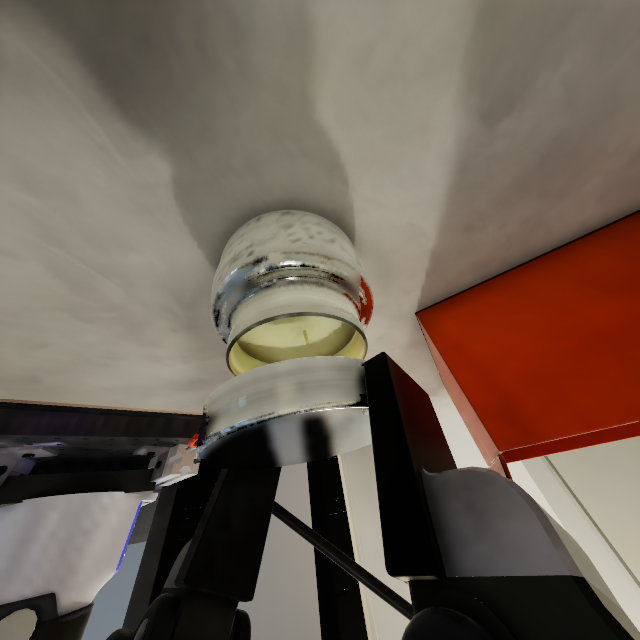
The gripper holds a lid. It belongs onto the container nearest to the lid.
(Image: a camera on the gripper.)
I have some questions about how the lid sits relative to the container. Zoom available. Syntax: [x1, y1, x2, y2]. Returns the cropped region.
[130, 220, 420, 510]
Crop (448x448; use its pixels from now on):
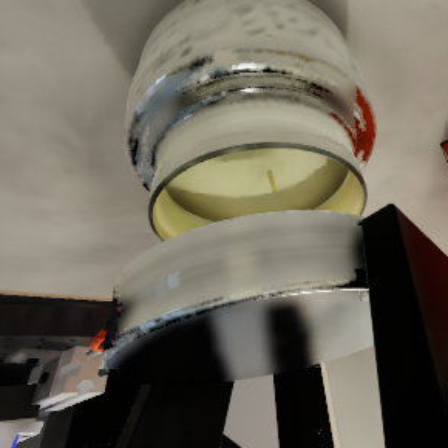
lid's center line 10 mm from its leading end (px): (273, 332)
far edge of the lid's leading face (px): (271, 324)
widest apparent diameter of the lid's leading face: 291 px
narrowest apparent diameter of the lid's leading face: 114 px
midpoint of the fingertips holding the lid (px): (290, 296)
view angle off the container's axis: 59°
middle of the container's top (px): (263, 219)
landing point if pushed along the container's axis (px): (261, 214)
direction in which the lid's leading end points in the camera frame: [-0.17, -0.73, 0.66]
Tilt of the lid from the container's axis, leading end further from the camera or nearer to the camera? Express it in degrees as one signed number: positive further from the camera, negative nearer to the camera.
0
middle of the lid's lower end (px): (267, 285)
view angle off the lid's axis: 70°
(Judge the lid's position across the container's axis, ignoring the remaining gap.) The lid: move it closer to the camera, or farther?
Farther
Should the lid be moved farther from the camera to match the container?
Yes
